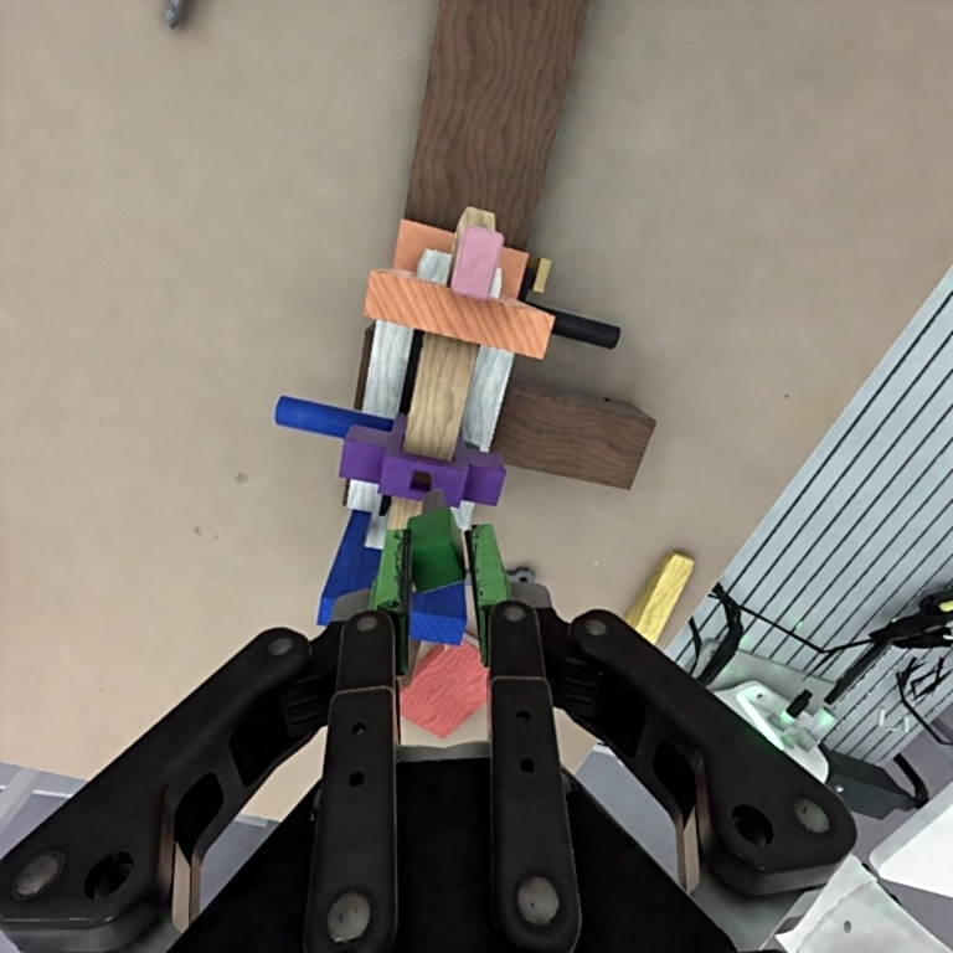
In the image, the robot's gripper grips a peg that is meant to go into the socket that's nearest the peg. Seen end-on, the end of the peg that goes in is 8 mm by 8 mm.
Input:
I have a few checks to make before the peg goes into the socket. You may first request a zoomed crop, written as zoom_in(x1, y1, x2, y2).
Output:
zoom_in(340, 430, 470, 560)
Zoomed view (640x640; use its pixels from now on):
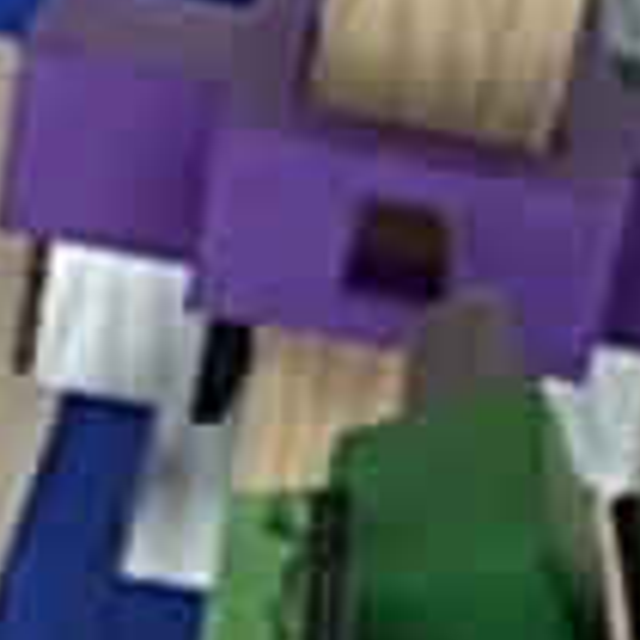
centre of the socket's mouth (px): [405, 258]
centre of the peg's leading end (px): [470, 324]
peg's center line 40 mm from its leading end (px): [466, 583]
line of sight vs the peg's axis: 25 degrees
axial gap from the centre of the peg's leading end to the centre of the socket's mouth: 17 mm
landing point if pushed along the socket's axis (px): [473, 240]
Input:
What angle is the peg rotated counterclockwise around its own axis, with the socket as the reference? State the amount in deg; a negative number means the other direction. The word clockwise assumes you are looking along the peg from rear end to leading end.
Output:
30
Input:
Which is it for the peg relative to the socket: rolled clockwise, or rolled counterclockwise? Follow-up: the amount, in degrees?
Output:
counterclockwise, 30 degrees
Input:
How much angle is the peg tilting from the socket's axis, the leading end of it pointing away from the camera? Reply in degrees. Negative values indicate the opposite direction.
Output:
0
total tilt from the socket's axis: 0 degrees
